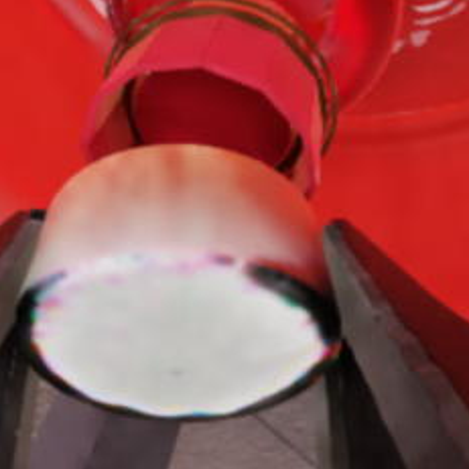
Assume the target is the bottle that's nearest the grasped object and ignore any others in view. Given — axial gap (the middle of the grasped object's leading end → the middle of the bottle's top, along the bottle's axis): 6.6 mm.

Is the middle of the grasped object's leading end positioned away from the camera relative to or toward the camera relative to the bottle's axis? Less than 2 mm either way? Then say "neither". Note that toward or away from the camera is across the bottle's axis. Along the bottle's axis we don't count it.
away
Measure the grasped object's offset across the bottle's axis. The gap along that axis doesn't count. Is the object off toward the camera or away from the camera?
away from the camera
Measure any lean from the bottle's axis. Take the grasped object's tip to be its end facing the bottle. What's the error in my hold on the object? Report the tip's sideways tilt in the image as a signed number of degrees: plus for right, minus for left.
-12°
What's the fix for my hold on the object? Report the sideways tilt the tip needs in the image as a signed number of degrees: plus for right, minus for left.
12°
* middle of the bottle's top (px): (194, 168)
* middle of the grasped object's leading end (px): (180, 247)
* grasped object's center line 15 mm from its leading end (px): (177, 318)
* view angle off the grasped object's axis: 47 deg
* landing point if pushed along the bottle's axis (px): (189, 222)
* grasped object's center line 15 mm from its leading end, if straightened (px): (156, 313)
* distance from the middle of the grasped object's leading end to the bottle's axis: 12.3 mm
